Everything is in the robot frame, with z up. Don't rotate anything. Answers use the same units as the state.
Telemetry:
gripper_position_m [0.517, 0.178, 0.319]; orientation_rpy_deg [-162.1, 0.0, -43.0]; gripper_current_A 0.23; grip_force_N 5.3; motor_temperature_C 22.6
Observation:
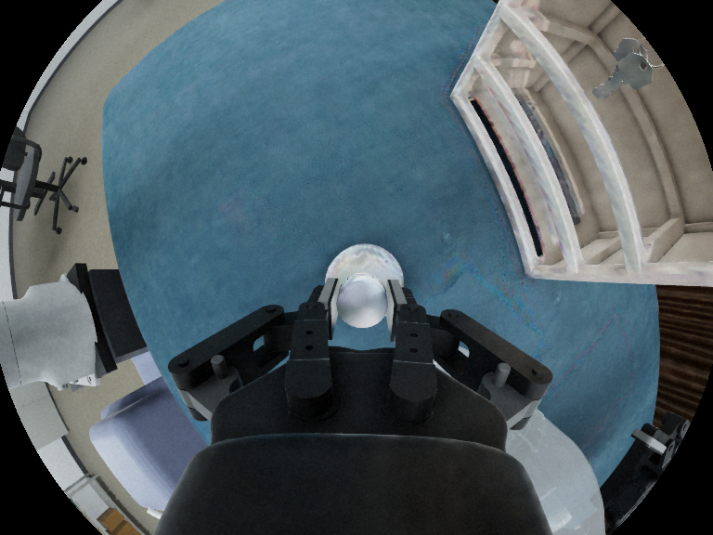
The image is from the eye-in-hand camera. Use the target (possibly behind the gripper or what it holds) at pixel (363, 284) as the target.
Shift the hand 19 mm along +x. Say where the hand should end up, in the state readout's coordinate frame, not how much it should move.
[0.536, 0.178, 0.319]
